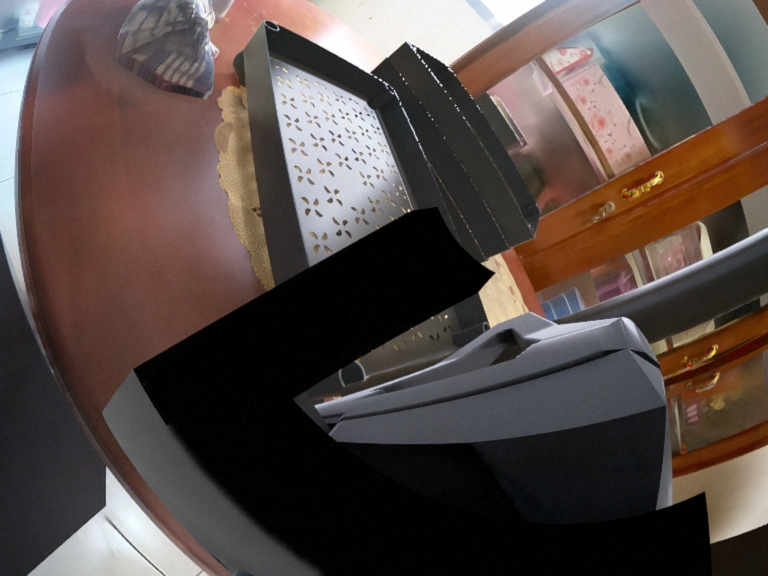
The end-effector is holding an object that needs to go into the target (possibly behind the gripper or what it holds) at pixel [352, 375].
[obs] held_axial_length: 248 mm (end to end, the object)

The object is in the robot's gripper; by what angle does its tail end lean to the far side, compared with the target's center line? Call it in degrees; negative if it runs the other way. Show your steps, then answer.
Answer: If it were straight, the object would be seen about 41° from end-on
It's seen about 42° from end-on
Its tail end leans 42 - 41 = 1° to the far side, so its leading end points to the near side
Answer: 1
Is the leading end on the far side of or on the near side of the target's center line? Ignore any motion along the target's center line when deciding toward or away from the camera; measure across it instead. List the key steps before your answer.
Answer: Leading end at (351, 397), target at (352, 375)
Gap along the axis ≈ 1.3 mm
Pushed straight in, it lands at (349, 398)
Its miss has a component of 8.3 px to the near side
Scale that way ≈ 1.56 px/mm
Offset = 8.3 / 1.56 = 5.3 mm
Answer: Near side
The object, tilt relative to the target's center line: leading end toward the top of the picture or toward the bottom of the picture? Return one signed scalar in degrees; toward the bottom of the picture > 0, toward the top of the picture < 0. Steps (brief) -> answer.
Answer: Leading end at (351, 397)
50 mm back along its center line: (440, 379)
If it were straight, that would be at (439, 378)
The difference has a component of 1.2 px toward the bottom of the picture
At about 2.65 px/mm, that's 1.2 / 2.65 = 0.5 mm
Its tail end leans asin(0.5 / 50) = 1° that way, so its leading end points toward the top of the picture
Answer: -1
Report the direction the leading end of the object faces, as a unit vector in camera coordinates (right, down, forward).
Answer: [-0.72, 0.35, 0.60]
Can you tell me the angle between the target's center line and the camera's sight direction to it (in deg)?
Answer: 42°
